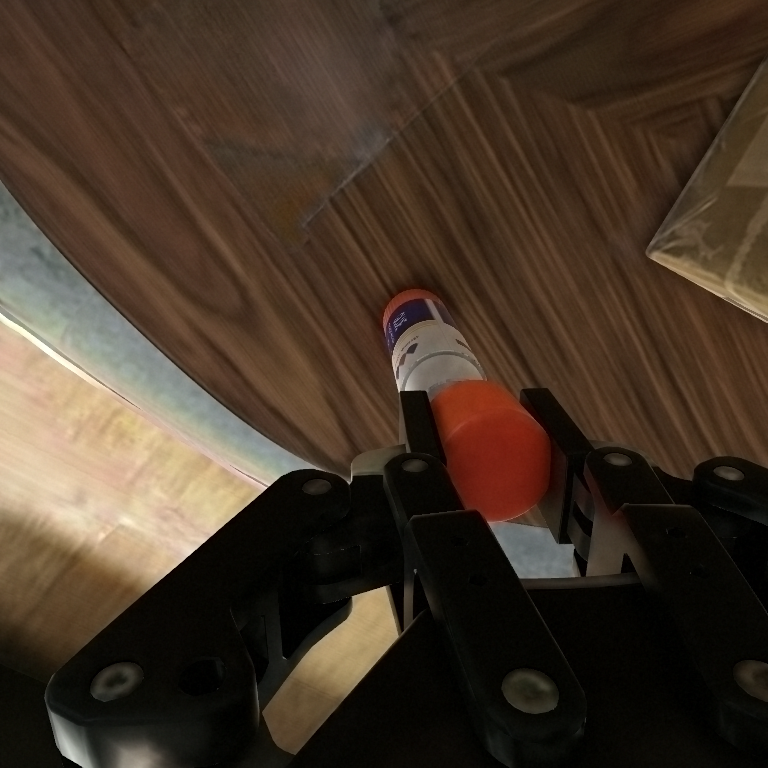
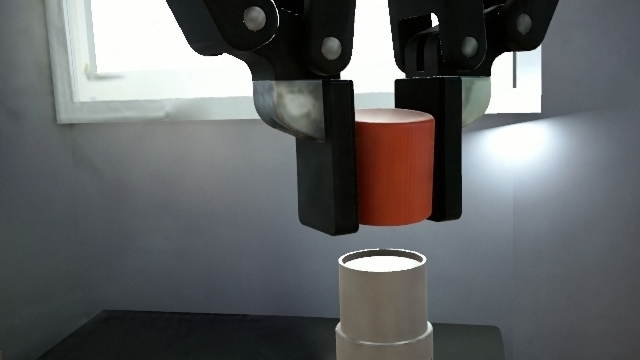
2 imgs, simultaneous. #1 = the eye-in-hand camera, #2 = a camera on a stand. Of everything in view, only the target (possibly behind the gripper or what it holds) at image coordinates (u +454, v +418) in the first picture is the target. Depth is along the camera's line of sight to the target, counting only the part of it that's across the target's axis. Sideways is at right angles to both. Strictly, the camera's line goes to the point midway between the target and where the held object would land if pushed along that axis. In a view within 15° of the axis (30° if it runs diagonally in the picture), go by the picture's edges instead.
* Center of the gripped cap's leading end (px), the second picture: [380, 210]
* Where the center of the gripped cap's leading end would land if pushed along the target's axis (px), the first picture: [462, 408]
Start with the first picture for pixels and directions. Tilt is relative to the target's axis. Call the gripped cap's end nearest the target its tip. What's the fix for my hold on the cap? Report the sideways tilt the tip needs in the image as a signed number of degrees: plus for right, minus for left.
3°
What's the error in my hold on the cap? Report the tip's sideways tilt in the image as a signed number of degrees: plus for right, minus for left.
-3°
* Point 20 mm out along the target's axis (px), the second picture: [380, 186]
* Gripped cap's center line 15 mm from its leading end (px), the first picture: [485, 451]
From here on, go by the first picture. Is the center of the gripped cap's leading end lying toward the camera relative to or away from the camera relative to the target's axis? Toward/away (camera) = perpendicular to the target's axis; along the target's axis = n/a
Toward
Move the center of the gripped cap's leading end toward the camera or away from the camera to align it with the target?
Away
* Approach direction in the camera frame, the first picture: [-0.07, -0.36, 0.93]
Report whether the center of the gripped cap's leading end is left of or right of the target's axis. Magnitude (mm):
3.0 mm right
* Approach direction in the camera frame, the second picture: [0.04, 0.99, 0.15]
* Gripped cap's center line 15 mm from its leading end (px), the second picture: [381, 155]
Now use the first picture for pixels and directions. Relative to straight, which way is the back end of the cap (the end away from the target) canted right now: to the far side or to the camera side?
Camera side
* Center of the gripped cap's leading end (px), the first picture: [472, 430]
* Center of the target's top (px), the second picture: [382, 259]
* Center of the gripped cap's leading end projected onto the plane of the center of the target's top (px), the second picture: [381, 262]
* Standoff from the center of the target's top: 14.2 mm
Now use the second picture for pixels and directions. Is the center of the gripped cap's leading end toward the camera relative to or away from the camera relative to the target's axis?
Toward
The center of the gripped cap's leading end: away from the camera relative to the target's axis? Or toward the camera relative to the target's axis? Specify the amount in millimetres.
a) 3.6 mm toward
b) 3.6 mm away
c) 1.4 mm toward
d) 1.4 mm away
a
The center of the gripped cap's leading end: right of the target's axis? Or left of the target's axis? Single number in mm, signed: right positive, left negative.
-0.2
